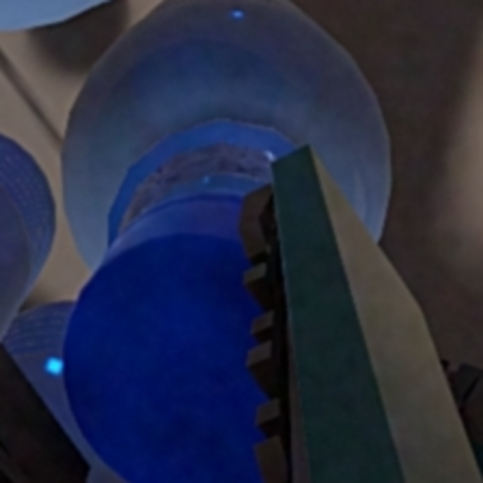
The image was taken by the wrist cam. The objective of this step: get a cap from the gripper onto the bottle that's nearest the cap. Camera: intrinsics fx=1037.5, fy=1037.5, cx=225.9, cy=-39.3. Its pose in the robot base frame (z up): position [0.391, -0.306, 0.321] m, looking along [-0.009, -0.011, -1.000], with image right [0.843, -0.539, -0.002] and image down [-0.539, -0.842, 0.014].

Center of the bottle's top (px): (224, 277)
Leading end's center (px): (219, 319)
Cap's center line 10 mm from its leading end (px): (201, 362)
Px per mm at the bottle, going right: 8.6
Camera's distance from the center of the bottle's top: 12.6 cm
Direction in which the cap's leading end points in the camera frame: [0.18, -0.09, 0.98]
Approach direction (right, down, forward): [0.00, -0.01, 1.00]
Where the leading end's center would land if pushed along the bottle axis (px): (219, 302)
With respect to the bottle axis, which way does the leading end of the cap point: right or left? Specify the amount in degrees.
Right, 10°
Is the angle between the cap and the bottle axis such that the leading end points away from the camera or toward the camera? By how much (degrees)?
Toward, 5°
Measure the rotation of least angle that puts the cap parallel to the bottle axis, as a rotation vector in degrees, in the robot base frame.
[2, 11, 0]
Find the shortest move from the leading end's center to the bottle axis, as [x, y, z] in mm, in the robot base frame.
[2.0, 2.2, 0.0]
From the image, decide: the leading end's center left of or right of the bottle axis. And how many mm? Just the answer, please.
Left, 0.5 mm
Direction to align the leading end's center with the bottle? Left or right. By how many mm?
Right, 0.5 mm
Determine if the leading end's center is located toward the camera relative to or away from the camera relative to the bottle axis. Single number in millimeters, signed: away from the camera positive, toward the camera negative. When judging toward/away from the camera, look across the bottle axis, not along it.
+2.9
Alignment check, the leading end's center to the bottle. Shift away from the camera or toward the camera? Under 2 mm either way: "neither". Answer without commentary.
Toward
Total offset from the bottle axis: 3.0 mm
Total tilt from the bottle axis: 11°
